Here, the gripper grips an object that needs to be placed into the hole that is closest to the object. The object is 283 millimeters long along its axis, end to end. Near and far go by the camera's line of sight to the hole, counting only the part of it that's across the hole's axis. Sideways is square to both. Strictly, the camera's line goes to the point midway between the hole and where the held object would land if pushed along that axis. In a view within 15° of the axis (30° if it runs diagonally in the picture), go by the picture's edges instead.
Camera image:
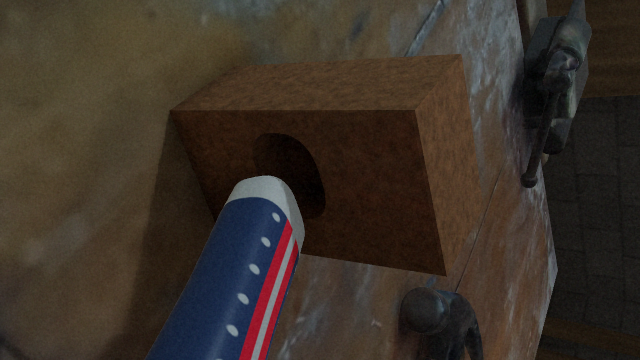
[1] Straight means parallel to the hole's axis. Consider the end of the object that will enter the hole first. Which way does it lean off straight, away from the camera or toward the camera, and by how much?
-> Away from the camera, 15.7°
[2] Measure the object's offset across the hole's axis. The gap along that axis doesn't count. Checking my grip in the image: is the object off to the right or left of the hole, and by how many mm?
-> Right, 3.1 mm
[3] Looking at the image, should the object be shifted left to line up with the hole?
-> Yes
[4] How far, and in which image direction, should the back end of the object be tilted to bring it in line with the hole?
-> 12.7° to the left
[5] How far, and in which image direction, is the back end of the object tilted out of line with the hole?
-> 12.7° to the right
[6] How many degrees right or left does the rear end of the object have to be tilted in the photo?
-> 12.7° left.
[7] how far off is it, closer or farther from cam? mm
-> farther, 2.1 mm
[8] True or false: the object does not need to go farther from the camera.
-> True
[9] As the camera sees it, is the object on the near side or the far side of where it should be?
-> the far side
